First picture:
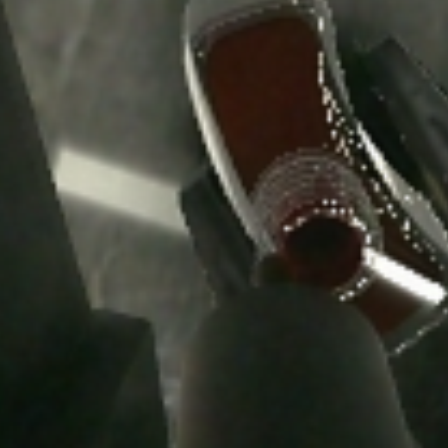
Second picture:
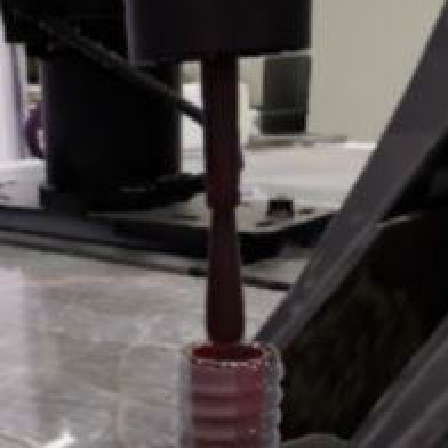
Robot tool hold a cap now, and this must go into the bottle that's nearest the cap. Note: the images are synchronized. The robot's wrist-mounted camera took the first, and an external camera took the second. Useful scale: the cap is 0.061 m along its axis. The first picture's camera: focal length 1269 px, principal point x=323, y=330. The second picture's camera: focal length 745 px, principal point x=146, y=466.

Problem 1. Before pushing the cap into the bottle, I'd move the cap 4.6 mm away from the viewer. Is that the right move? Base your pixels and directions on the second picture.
Not yet. Swing the cap's tail end 4° to the right, pivoting on its leading end. Then make that move, and guide it straight in.
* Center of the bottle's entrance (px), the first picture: x=322, y=254
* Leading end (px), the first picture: x=273, y=270
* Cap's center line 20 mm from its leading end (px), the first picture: x=280, y=354
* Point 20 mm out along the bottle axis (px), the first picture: x=340, y=347
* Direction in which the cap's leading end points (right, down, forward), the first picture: [-0.06, -0.36, 0.93]
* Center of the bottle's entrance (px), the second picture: x=228, y=352
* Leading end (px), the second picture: x=225, y=342
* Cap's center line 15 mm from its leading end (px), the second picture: x=221, y=182
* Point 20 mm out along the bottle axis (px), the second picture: x=236, y=148
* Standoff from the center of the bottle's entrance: 2.6 mm
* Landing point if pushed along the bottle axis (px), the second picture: x=224, y=367
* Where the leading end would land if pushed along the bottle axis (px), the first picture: x=272, y=259
